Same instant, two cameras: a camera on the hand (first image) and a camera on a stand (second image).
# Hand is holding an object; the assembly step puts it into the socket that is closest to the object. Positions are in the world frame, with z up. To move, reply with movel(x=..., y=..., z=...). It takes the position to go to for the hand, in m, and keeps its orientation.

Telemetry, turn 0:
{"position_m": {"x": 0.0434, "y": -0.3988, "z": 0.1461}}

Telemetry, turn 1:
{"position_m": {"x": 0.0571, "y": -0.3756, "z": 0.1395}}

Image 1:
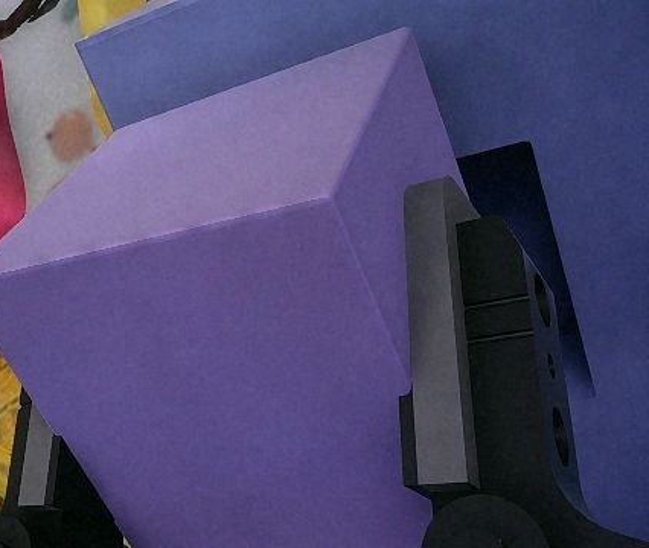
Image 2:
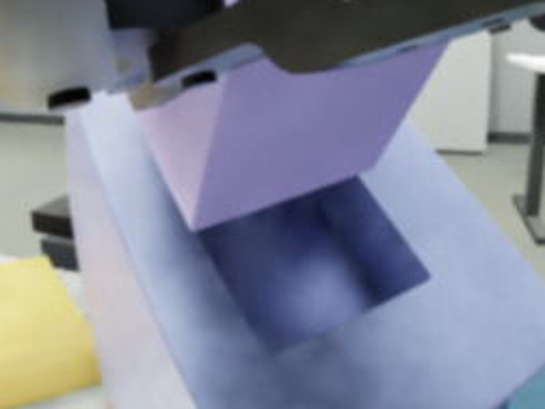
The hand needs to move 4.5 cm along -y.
movel(x=0.0571, y=-0.4206, z=0.1395)

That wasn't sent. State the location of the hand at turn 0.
{"x": 0.0434, "y": -0.3988, "z": 0.1461}
